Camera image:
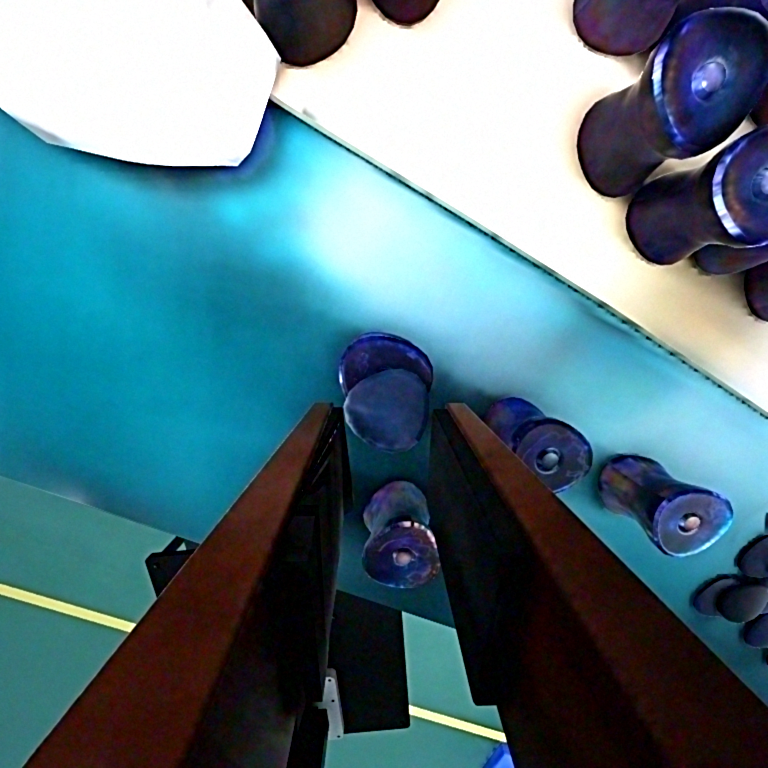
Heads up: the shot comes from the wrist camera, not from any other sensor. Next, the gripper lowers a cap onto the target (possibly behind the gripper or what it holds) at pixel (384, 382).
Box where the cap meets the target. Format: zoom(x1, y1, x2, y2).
zoom(320, 300, 530, 510)
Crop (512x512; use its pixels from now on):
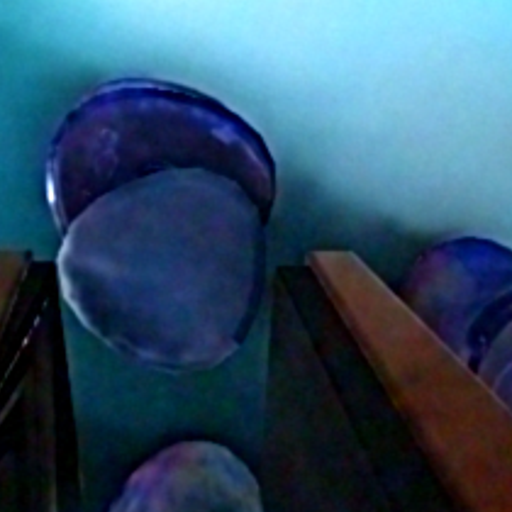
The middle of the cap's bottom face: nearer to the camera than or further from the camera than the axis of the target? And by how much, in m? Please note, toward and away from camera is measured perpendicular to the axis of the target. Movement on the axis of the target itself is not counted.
further, 0.006 m
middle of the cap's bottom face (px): [167, 268]
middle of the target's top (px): [157, 200]
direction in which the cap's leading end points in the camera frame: [-0.03, -0.12, 0.99]
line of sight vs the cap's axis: 13°
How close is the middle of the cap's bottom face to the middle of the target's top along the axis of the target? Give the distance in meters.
Unclear when looking along the axis: about 0.000 to 0.006 m. A look from the side would help.
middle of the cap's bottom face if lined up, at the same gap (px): [158, 207]
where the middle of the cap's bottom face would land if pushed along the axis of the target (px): [166, 258]
